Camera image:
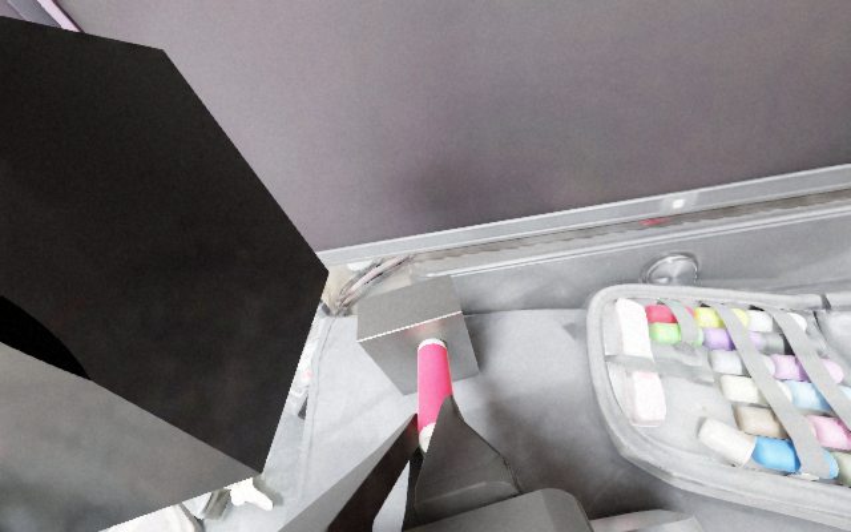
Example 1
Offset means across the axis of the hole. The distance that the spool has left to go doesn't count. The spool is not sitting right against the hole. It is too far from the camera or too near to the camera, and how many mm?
Too near to the camera, by 8.4 mm.

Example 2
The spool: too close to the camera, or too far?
Too close

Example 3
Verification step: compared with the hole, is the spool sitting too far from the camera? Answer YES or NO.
NO

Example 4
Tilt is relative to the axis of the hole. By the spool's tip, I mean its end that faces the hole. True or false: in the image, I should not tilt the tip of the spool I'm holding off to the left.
False

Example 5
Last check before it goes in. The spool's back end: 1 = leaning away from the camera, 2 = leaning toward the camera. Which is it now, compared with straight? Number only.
2

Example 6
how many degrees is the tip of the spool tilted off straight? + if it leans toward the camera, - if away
-16.5°
